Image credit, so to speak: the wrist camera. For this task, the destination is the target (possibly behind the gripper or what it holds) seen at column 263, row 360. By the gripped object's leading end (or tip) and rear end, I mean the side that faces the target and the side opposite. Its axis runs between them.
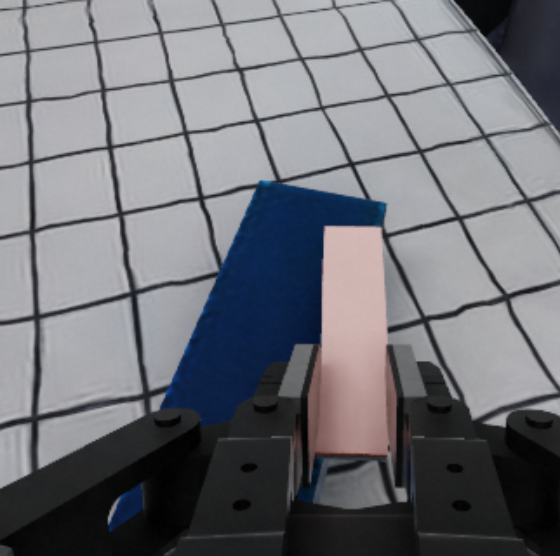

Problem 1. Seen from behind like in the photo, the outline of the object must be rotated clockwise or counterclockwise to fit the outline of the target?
clockwise

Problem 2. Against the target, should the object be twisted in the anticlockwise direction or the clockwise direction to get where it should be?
clockwise

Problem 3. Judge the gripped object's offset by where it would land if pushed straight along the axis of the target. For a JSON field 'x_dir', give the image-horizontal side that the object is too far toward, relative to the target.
right

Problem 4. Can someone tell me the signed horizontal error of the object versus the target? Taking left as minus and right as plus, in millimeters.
+28.6 mm

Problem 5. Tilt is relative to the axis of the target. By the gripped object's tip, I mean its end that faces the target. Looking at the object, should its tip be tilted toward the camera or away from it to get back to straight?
toward

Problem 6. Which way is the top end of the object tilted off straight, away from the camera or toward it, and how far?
Toward the camera, 8 degrees

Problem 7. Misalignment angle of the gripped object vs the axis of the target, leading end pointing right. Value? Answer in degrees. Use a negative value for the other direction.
4

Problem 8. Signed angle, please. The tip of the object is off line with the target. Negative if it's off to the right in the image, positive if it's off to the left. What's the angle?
-4°
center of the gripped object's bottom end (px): (353, 336)
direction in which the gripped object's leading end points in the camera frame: [0.02, 0.45, 0.89]
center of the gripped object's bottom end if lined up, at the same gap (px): (259, 338)
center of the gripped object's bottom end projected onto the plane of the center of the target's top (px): (350, 358)
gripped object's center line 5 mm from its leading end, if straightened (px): (353, 328)
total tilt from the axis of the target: 9 degrees
